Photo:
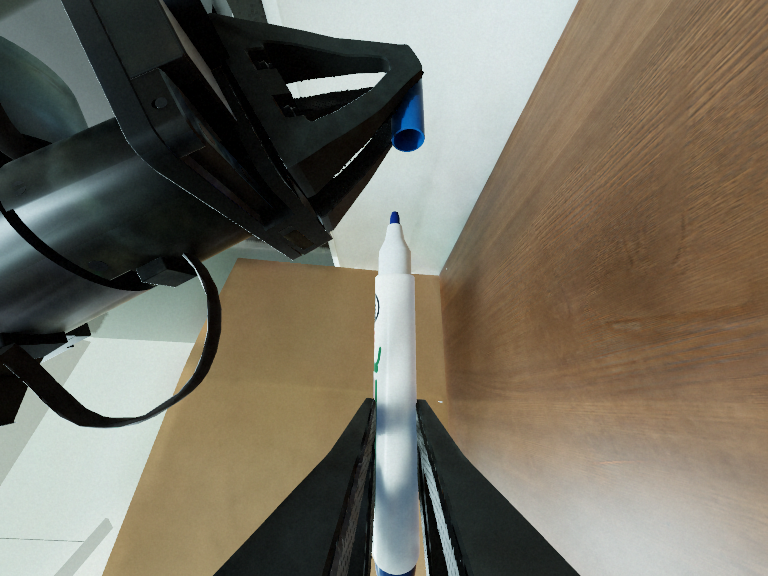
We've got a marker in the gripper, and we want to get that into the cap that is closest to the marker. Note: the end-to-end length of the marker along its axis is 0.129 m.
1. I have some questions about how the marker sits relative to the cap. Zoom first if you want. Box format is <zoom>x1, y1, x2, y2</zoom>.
<zoom>280, 50, 580, 350</zoom>
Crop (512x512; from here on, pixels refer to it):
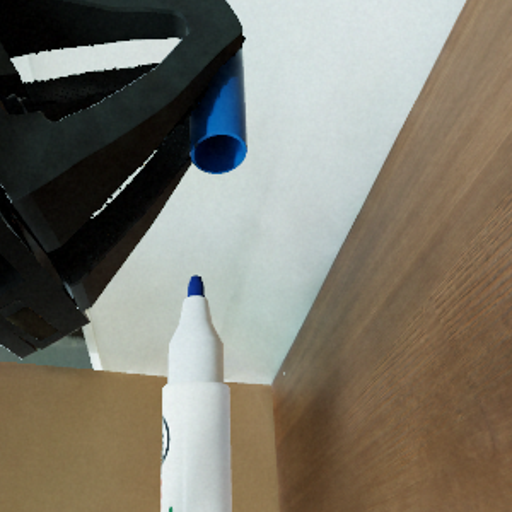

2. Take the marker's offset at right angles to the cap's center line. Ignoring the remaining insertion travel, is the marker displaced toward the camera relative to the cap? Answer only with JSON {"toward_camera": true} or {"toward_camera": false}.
{"toward_camera": true}

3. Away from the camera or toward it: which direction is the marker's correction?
Away from the camera.

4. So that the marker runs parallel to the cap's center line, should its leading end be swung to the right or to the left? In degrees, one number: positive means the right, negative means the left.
-1
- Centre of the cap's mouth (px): (218, 154)
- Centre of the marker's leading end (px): (195, 275)
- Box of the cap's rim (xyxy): [193, 134, 243, 172]
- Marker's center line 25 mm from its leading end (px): (196, 376)
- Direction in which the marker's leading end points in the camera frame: [0.01, -0.99, 0.14]
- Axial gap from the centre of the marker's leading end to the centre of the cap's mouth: 38 mm
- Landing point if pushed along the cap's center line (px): (194, 132)
